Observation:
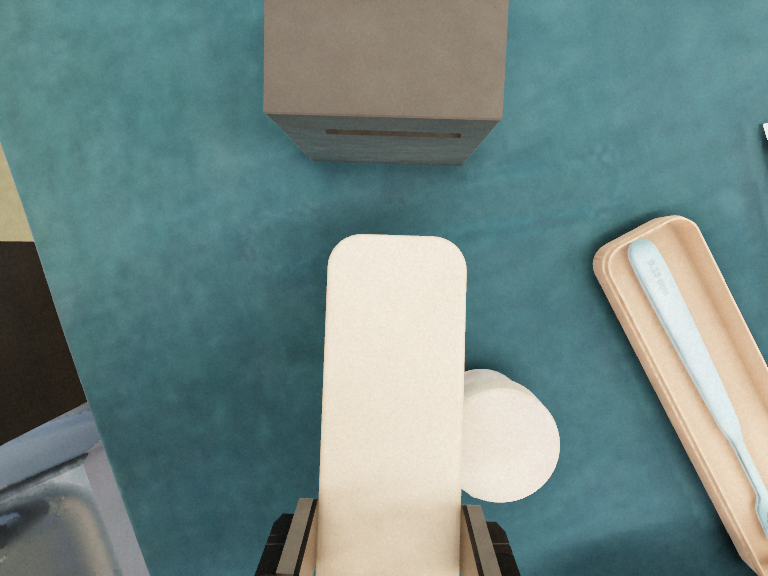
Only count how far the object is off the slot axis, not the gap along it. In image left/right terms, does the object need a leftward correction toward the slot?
Yes
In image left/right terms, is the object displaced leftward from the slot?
No
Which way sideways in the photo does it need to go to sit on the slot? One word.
left
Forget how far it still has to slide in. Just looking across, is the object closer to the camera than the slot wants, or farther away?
closer
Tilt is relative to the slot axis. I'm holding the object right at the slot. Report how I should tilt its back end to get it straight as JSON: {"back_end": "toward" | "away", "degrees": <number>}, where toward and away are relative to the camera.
{"back_end": "away", "degrees": 7.9}
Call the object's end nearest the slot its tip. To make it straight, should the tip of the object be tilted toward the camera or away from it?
The tip should be tilted 7.9° toward the camera.
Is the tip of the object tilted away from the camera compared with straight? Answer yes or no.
yes
